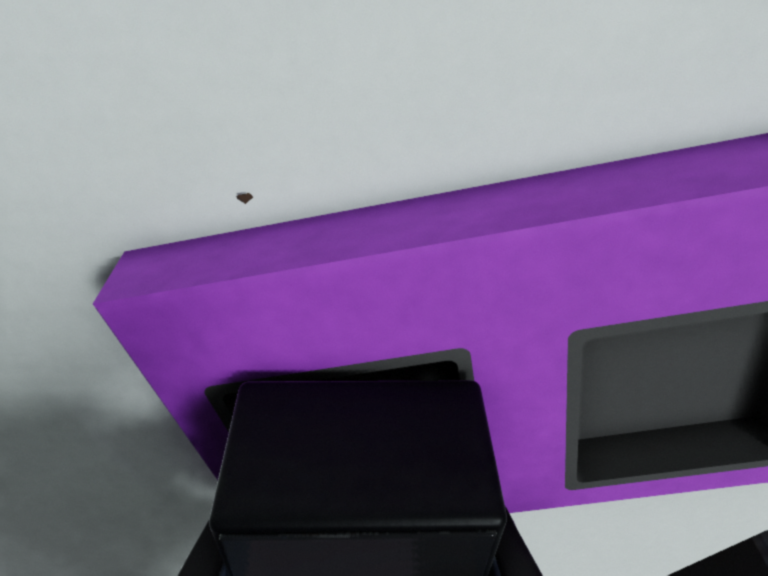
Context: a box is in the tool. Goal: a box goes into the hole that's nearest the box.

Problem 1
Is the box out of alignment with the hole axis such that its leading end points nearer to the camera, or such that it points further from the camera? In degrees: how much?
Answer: 1° nearer
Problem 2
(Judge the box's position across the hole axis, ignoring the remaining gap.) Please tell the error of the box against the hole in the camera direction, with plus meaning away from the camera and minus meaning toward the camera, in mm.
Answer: -4.1 mm
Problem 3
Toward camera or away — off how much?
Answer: 4.1 mm toward the camera.
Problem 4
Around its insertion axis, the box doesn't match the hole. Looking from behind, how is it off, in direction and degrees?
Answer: Clockwise by 12°
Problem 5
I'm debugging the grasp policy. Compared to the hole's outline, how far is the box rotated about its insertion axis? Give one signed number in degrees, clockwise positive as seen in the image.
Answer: 12°
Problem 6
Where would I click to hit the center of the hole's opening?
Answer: (363, 450)
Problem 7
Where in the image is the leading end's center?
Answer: (361, 448)
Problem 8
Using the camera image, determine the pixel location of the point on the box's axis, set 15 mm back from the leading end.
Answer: (360, 511)
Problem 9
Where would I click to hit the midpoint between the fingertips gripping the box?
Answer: (361, 472)
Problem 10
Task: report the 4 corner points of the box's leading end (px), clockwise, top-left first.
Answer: (239, 377), (480, 376), (454, 502), (268, 505)
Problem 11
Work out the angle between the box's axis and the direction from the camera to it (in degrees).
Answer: 57
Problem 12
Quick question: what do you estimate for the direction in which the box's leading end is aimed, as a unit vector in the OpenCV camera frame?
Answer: [-0.02, -0.65, 0.76]
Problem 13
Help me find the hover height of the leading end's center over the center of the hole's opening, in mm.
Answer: 2.3
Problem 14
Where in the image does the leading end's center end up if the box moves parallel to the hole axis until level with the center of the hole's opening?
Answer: (361, 440)
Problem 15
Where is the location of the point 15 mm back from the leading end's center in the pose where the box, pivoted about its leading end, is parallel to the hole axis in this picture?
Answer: (360, 510)
